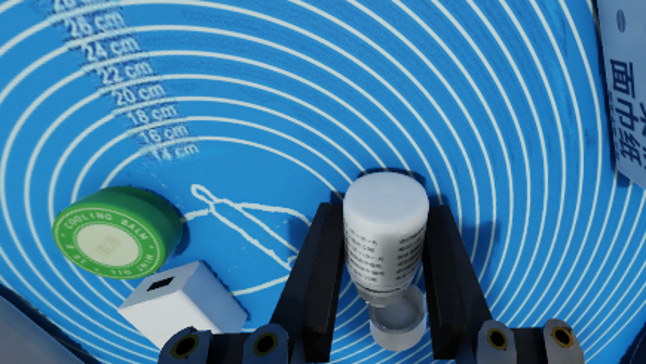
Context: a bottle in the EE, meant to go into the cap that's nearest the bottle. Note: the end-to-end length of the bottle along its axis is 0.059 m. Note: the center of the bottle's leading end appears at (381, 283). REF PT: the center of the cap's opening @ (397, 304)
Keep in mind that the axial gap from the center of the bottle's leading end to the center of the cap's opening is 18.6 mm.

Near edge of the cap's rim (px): (399, 329)
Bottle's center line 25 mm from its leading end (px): (383, 249)
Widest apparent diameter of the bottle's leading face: 49 px
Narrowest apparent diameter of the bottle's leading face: 44 px
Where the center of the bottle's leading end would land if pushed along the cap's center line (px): (383, 308)
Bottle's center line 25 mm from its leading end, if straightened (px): (378, 246)

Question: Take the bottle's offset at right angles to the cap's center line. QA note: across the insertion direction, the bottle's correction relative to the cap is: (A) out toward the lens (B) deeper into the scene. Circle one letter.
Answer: B

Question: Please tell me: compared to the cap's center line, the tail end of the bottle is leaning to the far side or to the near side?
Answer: Near side

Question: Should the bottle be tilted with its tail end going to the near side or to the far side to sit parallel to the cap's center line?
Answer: Far side

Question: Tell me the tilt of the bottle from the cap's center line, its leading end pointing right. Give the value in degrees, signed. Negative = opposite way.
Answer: -5

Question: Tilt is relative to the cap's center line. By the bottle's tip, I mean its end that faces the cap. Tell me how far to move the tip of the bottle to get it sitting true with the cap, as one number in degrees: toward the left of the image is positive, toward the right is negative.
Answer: -5°
